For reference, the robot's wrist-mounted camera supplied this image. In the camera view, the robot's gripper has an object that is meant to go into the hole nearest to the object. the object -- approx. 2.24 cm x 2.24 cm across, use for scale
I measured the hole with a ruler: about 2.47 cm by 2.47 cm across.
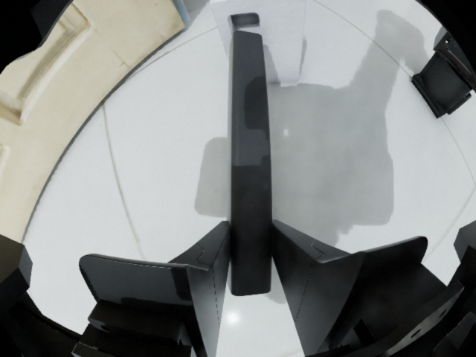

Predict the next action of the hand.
Swing the object's tail end 4 deg toward the camera, pivoting on its leading end. Twist it 21 deg counterclockwise, as seen from its tail end. Shift the object 6 mm toward the camera. Then slide it straight in.

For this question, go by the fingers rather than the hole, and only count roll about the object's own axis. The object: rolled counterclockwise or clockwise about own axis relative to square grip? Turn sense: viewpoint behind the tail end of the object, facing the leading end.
Clockwise

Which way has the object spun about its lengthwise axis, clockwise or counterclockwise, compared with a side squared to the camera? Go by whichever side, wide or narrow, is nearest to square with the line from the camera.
Clockwise

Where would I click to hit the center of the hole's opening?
(244, 25)

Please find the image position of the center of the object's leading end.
(245, 41)

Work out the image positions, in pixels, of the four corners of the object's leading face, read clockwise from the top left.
(233, 29), (263, 34), (255, 53), (228, 49)

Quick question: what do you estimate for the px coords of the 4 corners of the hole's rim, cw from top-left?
(226, 15), (258, 11), (261, 35), (232, 38)

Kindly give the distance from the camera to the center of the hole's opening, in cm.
17.4 cm

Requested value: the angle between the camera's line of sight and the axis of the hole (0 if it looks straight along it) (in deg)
32 deg

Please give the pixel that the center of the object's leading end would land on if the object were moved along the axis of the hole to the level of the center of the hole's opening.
(245, 31)

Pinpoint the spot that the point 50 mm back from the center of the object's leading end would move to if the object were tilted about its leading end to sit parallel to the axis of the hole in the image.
(245, 87)

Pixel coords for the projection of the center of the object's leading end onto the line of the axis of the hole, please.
(244, 35)
